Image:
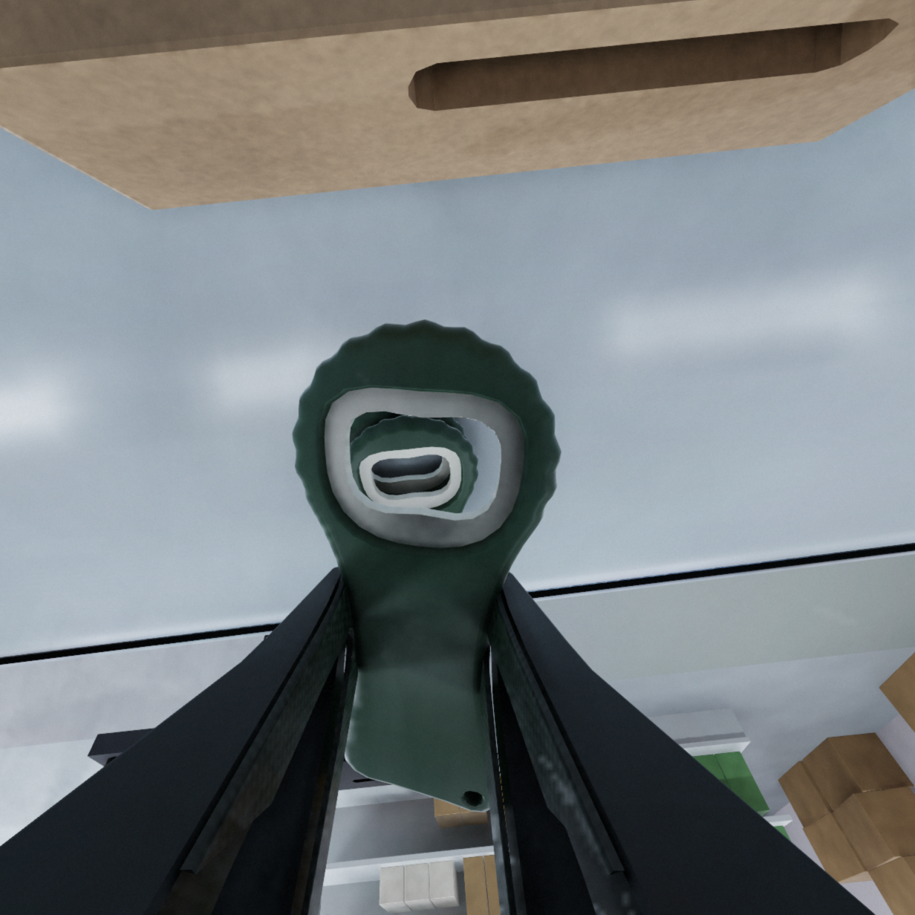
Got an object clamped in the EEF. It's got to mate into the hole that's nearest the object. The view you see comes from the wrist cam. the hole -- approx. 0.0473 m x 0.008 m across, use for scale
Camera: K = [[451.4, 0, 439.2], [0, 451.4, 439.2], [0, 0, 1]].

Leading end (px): (422, 319)
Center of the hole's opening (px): (643, 68)
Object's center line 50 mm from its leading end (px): (425, 587)
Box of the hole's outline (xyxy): [408, 21, 897, 108]
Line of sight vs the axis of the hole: 65°
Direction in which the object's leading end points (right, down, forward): [0.00, -0.94, -0.35]
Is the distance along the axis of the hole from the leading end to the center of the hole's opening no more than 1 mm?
No
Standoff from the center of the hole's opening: 20.0 mm
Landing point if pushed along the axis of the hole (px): (406, 178)
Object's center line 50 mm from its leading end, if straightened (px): (455, 616)
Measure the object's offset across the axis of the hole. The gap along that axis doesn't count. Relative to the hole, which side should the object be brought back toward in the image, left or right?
Right
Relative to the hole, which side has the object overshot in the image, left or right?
Left
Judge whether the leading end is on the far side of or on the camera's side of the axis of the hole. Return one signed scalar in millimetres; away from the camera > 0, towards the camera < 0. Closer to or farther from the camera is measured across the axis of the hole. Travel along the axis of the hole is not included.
15.8
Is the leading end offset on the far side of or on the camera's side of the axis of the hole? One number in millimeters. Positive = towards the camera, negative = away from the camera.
-15.8
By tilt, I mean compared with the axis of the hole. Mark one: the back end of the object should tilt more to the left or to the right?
right
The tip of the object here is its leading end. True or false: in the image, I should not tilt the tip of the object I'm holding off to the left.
False
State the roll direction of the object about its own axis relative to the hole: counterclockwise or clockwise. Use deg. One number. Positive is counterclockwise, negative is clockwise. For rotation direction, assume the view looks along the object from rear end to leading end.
11
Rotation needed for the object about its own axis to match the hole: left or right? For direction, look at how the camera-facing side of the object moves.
Right
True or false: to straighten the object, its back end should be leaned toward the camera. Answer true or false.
true
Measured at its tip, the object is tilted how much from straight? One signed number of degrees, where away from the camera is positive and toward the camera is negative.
-9°
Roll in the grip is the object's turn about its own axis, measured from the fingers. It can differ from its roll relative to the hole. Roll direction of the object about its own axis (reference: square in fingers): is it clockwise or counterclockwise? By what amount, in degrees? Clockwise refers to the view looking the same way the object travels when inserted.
Counterclockwise, 10°
